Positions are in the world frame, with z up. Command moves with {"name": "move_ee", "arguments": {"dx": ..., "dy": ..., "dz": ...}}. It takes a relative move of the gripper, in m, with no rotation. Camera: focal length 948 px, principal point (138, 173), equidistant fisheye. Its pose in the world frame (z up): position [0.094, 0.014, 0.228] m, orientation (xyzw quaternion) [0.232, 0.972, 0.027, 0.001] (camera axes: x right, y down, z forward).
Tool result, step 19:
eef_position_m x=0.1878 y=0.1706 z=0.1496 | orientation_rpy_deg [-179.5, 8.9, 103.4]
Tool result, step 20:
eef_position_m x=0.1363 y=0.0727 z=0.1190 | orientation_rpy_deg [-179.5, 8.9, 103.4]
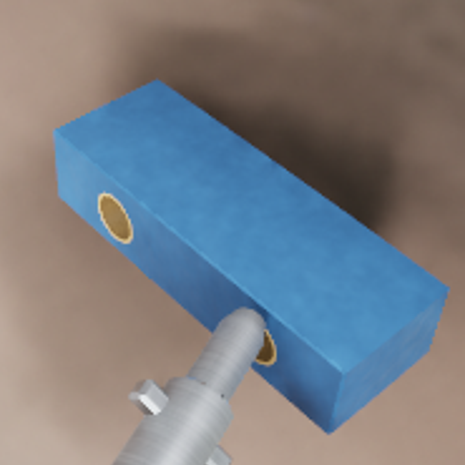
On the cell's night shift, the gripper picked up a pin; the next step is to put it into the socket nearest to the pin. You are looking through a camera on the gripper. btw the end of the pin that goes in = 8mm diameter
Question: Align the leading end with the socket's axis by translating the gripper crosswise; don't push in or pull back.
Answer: {"name": "move_ee", "arguments": {"dx": 0.0020, "dy": 0.0045, "dz": -0.0036}}
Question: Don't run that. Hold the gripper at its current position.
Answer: {"name": "move_ee", "arguments": {"dx": 0.0000, "dy": 0.0000, "dz": 0.0000}}
